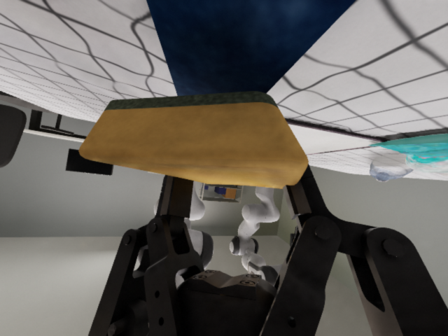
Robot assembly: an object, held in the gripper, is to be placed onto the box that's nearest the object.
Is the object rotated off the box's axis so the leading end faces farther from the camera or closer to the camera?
farther
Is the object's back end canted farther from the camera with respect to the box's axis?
no
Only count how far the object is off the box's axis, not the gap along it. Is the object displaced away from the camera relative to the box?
Yes
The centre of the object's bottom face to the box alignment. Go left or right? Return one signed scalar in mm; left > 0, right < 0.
7.4
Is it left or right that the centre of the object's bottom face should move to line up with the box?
left
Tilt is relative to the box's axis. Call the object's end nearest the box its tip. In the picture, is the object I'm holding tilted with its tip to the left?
Yes
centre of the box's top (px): (217, 89)
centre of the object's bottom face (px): (221, 139)
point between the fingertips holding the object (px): (227, 160)
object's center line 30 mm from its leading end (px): (217, 182)
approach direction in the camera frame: [0.15, -0.99, 0.01]
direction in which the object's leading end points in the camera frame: [0.09, -0.98, 0.17]
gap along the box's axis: 26.5 mm
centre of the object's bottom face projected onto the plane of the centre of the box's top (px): (227, 102)
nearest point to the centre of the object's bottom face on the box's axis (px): (211, 133)
